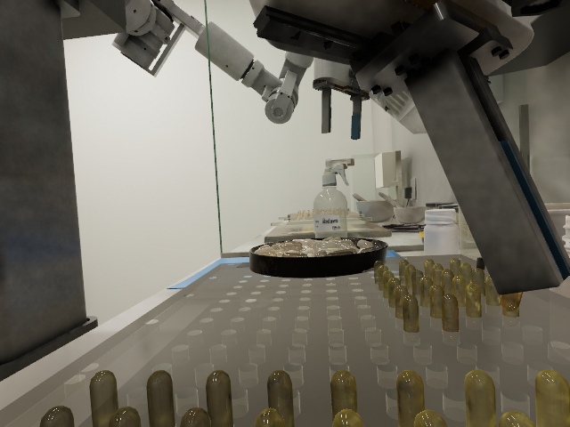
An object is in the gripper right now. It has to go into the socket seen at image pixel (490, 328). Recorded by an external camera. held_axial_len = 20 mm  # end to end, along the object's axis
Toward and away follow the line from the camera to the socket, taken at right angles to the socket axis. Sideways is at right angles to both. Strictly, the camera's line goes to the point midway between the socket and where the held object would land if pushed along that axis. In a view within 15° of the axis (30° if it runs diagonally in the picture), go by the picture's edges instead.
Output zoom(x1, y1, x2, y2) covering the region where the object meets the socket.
zoom(460, 270, 560, 370)
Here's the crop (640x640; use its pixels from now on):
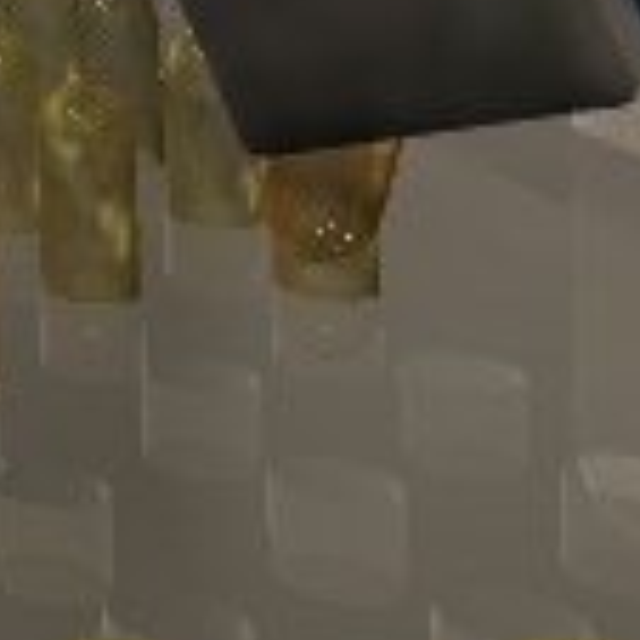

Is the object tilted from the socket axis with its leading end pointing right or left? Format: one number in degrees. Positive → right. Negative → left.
-13

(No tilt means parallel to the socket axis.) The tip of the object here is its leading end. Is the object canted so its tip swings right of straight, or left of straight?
Left

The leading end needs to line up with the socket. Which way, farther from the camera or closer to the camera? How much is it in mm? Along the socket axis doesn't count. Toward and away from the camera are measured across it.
0.7 mm farther

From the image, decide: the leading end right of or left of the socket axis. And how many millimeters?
5.9 mm right

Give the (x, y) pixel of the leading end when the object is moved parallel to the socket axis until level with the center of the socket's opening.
(311, 393)

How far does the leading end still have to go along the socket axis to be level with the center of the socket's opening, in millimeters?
8.4 mm

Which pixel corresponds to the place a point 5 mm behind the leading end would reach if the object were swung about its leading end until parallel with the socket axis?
(304, 174)

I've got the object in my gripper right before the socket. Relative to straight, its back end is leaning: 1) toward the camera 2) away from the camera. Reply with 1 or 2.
1

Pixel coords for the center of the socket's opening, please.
(199, 374)

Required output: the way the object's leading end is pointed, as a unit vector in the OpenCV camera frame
[-0.08, 0.97, 0.24]

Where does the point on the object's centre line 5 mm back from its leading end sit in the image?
(326, 181)
